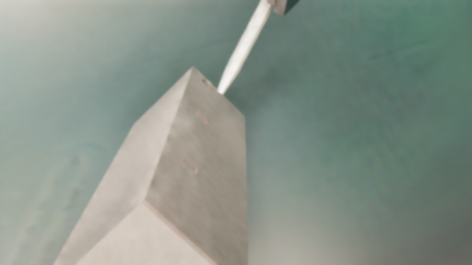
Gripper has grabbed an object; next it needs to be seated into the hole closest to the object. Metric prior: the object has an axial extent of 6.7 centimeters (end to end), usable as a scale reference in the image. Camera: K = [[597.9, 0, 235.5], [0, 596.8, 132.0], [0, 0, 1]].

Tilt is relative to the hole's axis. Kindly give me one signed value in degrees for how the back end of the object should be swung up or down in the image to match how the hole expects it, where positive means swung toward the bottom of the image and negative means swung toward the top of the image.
+18°

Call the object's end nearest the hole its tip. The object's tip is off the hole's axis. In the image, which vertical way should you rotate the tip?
Up

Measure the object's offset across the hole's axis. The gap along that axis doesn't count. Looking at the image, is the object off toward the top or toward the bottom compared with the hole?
It's off toward the top of the image.

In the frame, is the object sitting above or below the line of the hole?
Above

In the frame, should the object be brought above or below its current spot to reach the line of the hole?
Below
